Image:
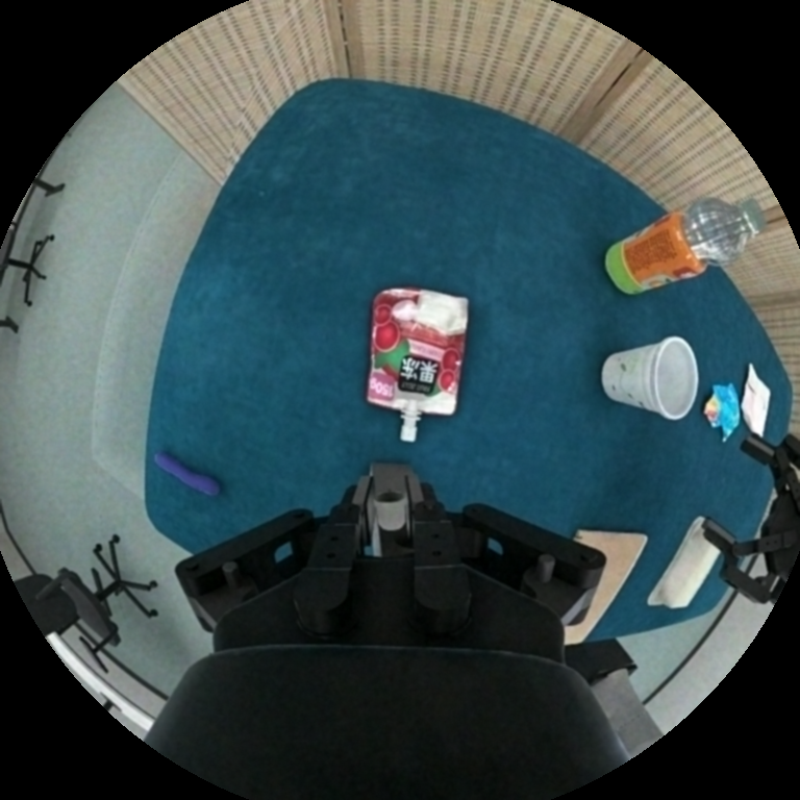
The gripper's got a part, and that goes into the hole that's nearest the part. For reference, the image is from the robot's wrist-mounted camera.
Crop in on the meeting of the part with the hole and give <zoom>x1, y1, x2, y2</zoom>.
<zoom>330, 460, 470, 600</zoom>
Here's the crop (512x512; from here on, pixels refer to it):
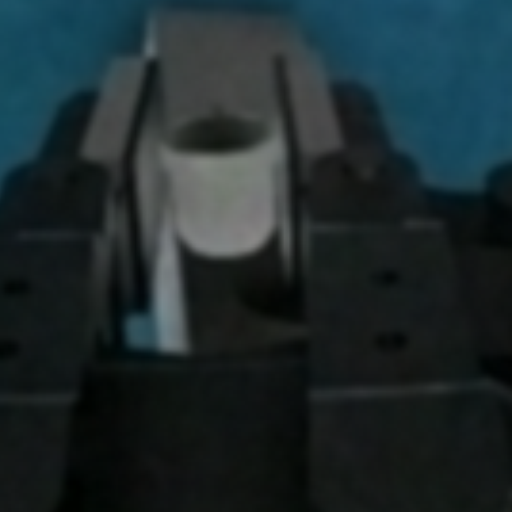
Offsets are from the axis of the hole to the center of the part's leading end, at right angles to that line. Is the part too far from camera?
Yes
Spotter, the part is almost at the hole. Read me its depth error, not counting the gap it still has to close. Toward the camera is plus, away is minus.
-4 mm
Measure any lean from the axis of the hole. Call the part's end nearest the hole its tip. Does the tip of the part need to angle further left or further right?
Further left
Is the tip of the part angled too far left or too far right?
Too far right
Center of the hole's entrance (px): (301,286)
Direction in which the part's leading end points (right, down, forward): [0.06, 1.00, 0.05]
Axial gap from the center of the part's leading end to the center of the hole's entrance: 5 mm
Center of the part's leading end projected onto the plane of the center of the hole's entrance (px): (224,264)
